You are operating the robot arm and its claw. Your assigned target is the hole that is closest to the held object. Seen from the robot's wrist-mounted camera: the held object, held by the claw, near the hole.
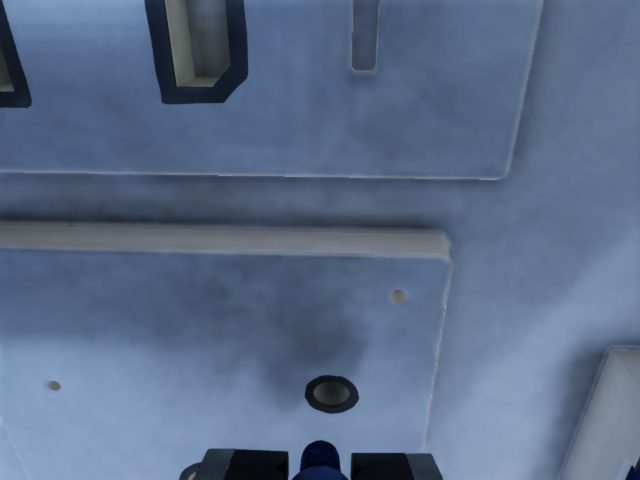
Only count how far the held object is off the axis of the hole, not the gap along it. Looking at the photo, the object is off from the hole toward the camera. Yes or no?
No
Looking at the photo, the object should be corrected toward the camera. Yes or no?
Yes
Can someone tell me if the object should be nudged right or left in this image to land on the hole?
It should be nudged right.
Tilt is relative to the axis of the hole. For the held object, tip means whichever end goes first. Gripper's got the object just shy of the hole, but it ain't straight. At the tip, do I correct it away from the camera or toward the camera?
Toward
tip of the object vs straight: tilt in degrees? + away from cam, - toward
+33°
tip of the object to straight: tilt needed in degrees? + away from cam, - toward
-33°
